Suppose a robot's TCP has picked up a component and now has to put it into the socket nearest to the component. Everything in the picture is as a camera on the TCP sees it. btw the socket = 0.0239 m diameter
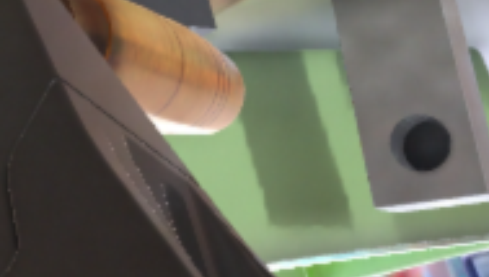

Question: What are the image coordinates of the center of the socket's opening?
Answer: (419, 142)

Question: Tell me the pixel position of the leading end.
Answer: (201, 91)

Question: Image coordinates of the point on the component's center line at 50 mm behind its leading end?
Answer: (129, 65)

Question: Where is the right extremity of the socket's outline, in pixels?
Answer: (451, 140)

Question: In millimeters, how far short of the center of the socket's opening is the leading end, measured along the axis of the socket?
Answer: Hard to tell from nearly end-on: roughly 182 to 224 mm. A look from the side would settle it.

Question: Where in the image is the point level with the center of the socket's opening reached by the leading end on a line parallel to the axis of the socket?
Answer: (414, 160)

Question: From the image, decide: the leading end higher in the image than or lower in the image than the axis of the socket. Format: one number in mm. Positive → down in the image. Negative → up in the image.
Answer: 7

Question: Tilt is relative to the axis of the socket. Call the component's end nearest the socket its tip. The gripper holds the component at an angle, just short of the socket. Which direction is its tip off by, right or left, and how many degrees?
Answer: Left, 10 degrees

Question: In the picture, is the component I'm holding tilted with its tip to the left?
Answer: Yes
